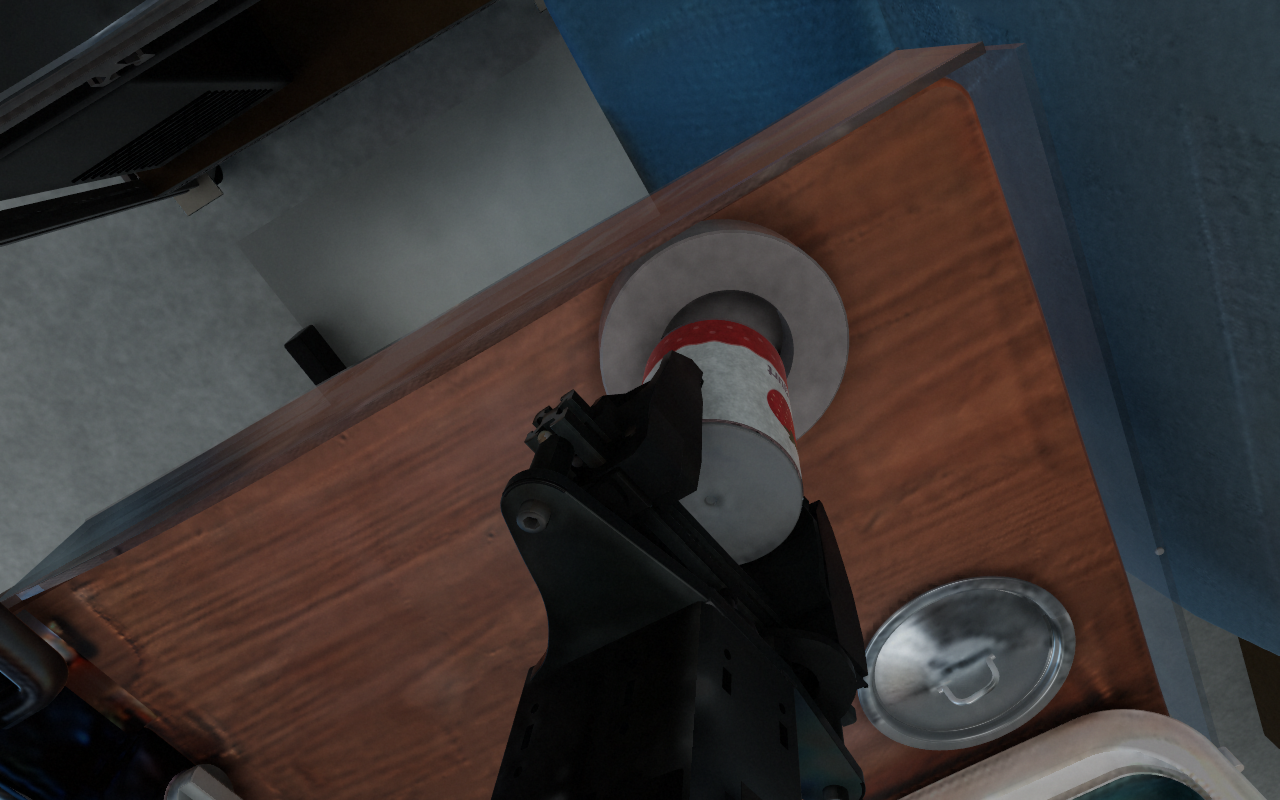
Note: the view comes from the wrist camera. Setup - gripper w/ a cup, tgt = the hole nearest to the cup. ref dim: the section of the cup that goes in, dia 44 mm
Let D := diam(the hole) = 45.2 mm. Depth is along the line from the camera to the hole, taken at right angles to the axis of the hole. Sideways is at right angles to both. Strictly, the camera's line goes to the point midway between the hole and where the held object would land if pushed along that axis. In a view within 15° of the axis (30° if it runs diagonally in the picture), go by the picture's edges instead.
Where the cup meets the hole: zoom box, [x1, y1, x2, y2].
[580, 220, 930, 570]
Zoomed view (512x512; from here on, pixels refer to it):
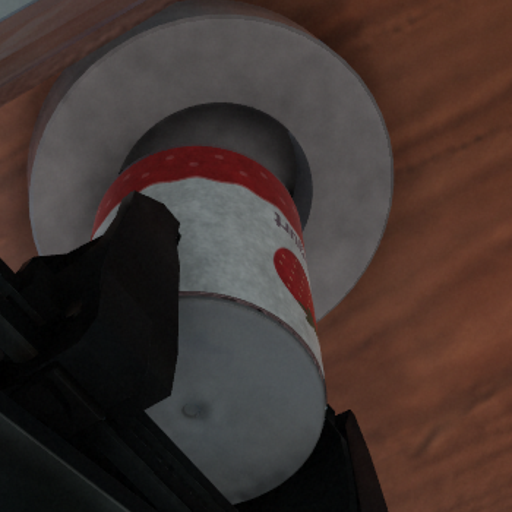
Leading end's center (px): (196, 235)
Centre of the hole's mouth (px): (213, 200)
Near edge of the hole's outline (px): (171, 114)
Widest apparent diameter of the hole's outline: 203 px
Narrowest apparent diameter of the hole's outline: 184 px
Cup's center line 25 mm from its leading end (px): (194, 297)
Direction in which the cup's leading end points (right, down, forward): [0.10, -0.51, 0.86]
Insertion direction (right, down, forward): [-0.08, -0.39, 0.92]
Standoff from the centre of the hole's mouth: 15.0 mm
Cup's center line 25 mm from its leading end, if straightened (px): (218, 283)
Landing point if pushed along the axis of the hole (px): (185, 210)
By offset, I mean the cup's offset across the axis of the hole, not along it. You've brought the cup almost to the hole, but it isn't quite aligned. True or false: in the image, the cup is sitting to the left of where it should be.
True
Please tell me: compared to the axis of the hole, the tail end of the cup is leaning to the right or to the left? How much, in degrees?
Left, 12°
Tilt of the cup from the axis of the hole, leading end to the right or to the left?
Right
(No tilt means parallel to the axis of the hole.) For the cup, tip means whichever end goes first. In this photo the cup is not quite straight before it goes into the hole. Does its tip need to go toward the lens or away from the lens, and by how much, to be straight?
Away from the lens, 2°
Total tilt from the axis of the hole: 13°
